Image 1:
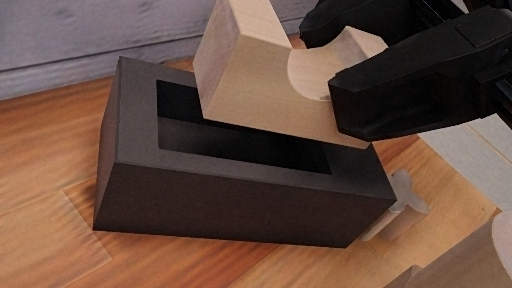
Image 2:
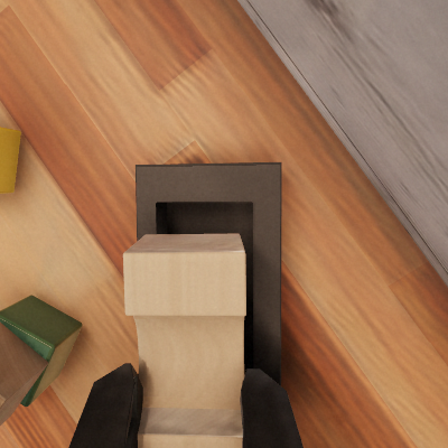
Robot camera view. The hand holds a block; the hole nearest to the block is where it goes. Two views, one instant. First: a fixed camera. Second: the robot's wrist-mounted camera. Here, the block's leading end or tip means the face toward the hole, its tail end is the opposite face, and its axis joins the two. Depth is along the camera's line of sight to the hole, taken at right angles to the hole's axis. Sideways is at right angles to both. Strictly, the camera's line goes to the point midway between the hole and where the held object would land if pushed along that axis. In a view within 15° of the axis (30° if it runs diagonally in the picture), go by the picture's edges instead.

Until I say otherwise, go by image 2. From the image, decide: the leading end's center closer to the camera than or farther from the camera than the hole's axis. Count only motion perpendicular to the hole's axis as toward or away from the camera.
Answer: farther
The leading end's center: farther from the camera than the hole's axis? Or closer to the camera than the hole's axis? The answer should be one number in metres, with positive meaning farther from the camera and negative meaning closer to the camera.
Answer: 0.007
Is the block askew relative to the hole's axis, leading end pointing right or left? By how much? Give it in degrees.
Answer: left, 5°
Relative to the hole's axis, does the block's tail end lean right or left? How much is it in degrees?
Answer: right, 5°
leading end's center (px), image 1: [280, 107]
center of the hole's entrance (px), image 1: [245, 127]
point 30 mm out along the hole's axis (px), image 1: [282, 63]
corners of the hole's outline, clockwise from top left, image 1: [156, 79], [310, 112], [332, 175], [158, 148]
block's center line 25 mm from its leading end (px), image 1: [315, 46]
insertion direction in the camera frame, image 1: [-0.40, 0.65, 0.65]
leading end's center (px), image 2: [194, 330]
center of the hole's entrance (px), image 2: [204, 296]
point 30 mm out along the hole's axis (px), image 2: [190, 327]
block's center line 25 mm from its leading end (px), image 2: [187, 367]
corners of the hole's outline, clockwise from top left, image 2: [155, 202], [253, 201], [253, 391], [158, 384]
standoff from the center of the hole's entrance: 0.014 m
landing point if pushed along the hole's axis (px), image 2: [200, 316]
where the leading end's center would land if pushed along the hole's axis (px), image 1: [263, 134]
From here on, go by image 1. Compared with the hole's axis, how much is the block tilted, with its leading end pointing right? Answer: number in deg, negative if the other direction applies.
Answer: 2
